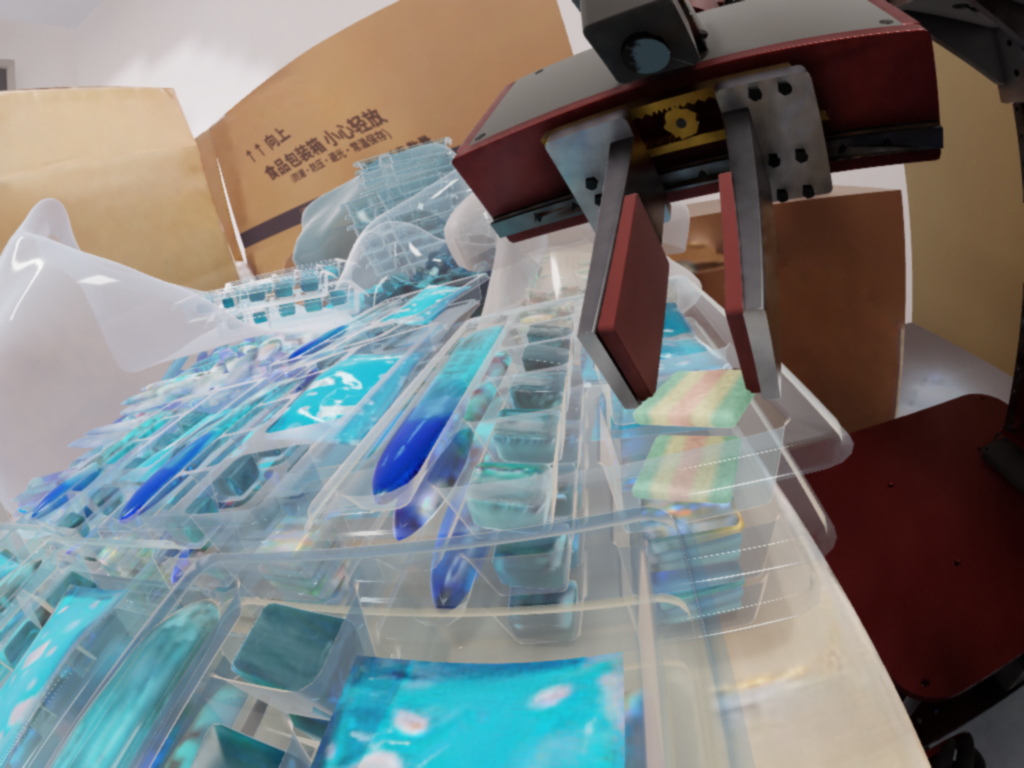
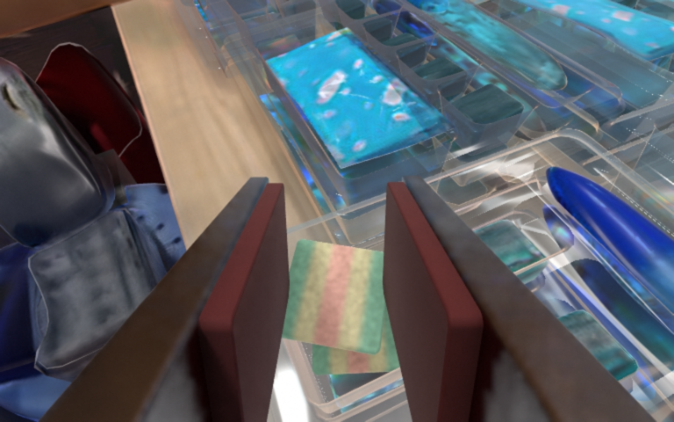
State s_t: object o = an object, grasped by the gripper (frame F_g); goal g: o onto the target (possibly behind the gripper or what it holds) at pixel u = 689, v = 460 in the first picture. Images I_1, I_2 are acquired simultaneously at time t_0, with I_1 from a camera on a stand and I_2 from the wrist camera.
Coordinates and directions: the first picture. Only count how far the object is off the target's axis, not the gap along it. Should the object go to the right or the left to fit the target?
It should go to the left.
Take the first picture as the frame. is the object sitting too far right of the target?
yes
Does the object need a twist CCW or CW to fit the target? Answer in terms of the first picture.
It needs an 11.7° twist CCW.
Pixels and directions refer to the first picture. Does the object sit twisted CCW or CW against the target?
It sits twisted 11.7° CW.
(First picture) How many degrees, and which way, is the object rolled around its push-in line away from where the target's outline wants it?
11.7° clockwise.
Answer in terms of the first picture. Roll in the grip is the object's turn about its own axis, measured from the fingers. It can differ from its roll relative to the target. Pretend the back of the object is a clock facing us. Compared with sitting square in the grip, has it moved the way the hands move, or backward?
It has moved the way the hands move, 11.0°.
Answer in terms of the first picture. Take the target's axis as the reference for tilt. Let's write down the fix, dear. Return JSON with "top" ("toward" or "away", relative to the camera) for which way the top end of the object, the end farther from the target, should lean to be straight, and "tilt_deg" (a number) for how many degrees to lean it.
{"top": "toward", "tilt_deg": 4.9}
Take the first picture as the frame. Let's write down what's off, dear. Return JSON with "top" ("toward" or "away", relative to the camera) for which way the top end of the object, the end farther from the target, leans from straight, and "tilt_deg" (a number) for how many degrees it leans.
{"top": "away", "tilt_deg": 4.9}
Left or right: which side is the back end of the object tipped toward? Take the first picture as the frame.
Left
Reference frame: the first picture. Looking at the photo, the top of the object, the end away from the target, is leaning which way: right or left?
left
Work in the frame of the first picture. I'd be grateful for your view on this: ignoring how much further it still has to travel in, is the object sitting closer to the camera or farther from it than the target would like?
closer
